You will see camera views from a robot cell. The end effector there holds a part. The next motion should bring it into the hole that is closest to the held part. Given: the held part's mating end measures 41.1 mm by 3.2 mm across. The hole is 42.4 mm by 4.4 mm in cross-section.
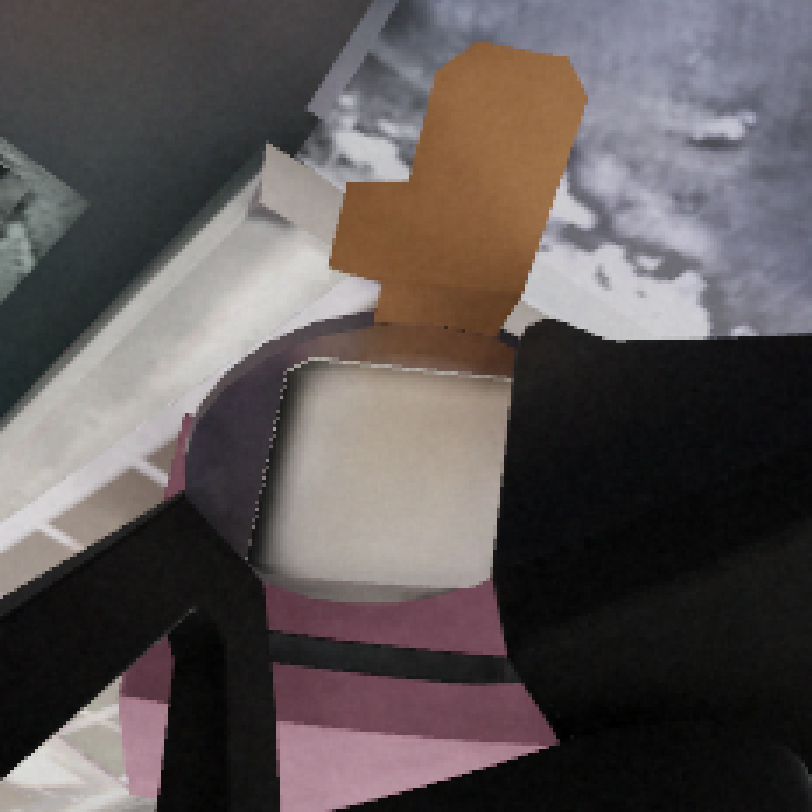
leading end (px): (356, 595)
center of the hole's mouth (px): (353, 656)
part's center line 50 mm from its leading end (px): (449, 251)
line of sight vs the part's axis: 37°
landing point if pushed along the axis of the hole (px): (331, 695)
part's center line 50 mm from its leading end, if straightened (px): (430, 278)
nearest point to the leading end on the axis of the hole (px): (380, 552)

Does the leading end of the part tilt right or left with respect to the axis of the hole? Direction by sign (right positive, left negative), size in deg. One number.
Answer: -1

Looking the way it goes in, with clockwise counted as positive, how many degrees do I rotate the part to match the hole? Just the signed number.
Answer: +7

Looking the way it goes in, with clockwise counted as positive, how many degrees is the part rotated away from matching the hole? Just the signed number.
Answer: -7

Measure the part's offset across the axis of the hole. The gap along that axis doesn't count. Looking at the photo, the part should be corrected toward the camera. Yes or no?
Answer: No

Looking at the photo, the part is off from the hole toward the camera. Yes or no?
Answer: Yes

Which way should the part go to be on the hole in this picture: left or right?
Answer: right

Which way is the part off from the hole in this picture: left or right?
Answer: left

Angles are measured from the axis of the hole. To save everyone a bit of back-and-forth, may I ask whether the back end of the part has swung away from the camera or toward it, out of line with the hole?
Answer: Away
